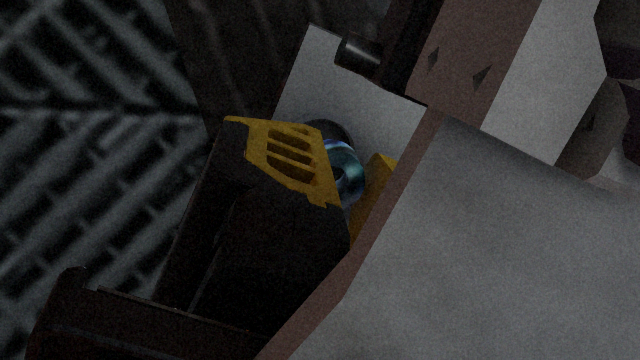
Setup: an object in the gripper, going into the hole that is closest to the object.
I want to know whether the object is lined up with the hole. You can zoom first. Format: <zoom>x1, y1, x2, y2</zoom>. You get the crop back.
<zoom>240, 70, 410, 240</zoom>
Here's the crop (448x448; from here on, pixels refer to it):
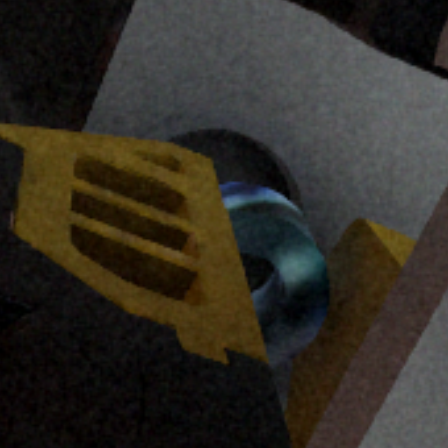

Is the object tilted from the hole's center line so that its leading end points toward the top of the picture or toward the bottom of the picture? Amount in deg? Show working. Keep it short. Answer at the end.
Leading end at (235, 257)
10 mm back along its center line: (242, 285)
If it were straight, that would be at (250, 268)
The difference has a component of 16.5 px toward the bottom of the picture
At about 9.35 px/mm, that's 16.5 / 9.35 = 1.8 mm
Its tail end leans asin(1.8 / 10) = 10° that way, so its leading end points toward the top of the picture
=> Up, 10°

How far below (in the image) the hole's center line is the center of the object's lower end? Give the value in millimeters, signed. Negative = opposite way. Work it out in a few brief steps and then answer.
Leading end at (235, 257), hole at (211, 223)
Gap along the axis ≈ 17.9 mm
Pushed straight in, it lands at (213, 240)
Its miss has a component of 17.5 px toward the bottom of the picture
Scale that way ≈ 8.13 px/mm
Offset = 17.5 / 8.13 = 2.2 mm
=> 2.2
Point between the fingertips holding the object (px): (257, 229)
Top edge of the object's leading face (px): (237, 179)
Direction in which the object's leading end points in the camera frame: [-0.06, -0.31, 0.95]
